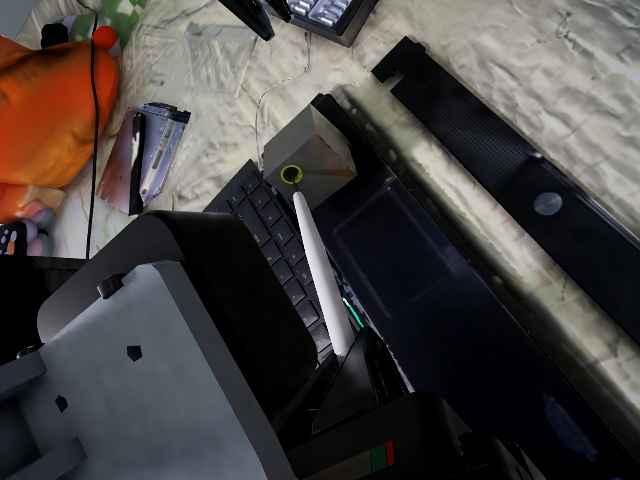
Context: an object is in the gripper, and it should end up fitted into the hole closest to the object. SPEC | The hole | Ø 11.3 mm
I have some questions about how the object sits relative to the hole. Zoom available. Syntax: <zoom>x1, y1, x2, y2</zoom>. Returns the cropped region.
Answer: <zoom>260, 140, 360, 240</zoom>
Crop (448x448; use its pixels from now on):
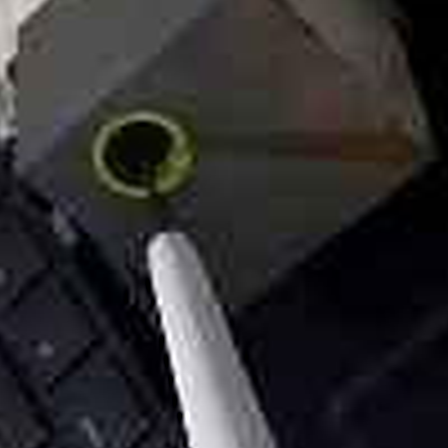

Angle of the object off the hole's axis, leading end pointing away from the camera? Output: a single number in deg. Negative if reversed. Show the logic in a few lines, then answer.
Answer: If it were straight, the object would be seen about 33° from end-on
It's seen about 42° from end-on
Its tail end leans 42 - 33 = 9° away from the camera, so its leading end points towards the camera
Answer: -9

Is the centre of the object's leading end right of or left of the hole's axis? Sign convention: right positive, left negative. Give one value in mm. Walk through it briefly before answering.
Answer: Leading end at (139, 151), hole at (141, 154)
Gap along the axis ≈ 1.6 mm
Pushed straight in, it lands at (138, 144)
Its miss has a component of 1.8 px left
Scale that way ≈ 7.1 px/mm
Offset = 1.8 / 7.1 = 0.3 mm
Answer: -0.3

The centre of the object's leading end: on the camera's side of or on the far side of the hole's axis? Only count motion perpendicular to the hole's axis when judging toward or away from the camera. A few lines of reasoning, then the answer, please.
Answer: Leading end at (139, 151), hole at (141, 154)
Gap along the axis ≈ 1.6 mm
Pushed straight in, it lands at (138, 144)
Its miss has a component of 10.3 px towards the camera
Scale that way ≈ 6.07 px/mm
Offset = 10.3 / 6.07 = 1.7 mm
Answer: Camera's side
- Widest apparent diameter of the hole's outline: 79 px
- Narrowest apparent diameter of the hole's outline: 67 px
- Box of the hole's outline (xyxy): [102, 120, 180, 188]
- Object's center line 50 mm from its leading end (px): (223, 420)
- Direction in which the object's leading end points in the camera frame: [-0.25, -0.76, 0.59]
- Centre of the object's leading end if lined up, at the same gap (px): (142, 161)
